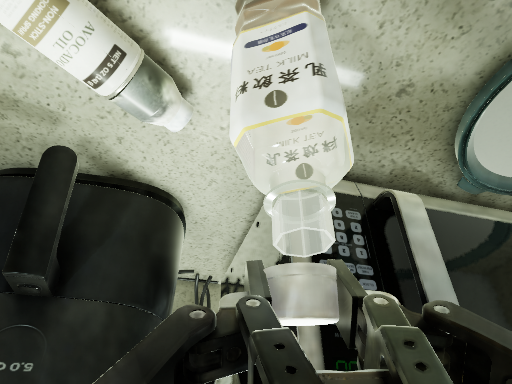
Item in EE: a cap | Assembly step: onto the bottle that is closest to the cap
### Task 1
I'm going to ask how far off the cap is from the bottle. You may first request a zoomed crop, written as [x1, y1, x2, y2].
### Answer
[210, 200, 360, 350]
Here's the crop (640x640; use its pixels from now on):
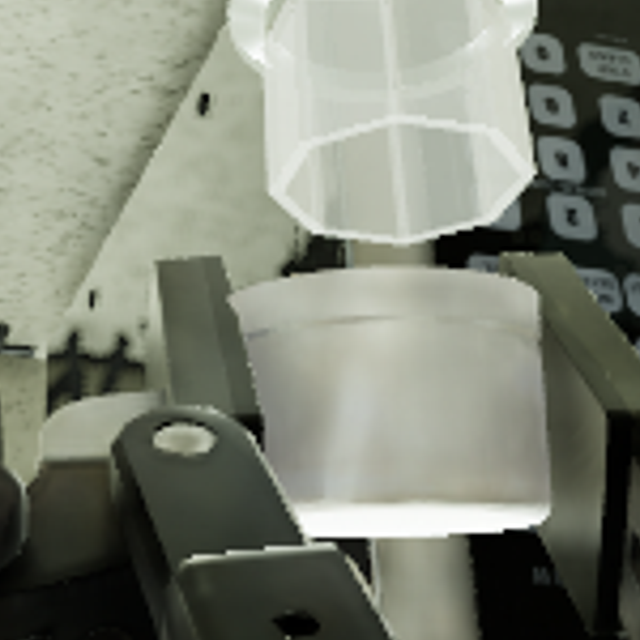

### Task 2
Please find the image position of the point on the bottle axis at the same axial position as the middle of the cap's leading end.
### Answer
[408, 258]

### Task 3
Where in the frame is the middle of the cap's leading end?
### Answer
[377, 296]

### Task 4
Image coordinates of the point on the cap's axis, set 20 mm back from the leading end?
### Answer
[389, 504]

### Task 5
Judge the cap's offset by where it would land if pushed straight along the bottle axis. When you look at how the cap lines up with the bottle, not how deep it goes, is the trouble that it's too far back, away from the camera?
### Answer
Yes

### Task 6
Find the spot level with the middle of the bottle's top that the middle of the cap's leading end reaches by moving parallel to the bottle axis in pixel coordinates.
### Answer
[371, 223]

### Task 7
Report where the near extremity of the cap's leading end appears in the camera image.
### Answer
[371, 265]

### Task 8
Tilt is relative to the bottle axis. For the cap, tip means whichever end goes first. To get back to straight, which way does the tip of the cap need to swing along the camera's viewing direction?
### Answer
Away from the camera

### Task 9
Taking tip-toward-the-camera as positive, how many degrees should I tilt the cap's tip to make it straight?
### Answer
-15 degrees

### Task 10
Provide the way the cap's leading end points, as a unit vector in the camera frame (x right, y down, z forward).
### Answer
[-0.01, -0.93, 0.38]

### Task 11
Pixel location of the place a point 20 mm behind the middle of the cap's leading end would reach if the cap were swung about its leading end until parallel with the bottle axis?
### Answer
[395, 493]

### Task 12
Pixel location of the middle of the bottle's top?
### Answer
[400, 184]

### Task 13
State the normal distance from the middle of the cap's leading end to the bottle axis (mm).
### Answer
9 mm
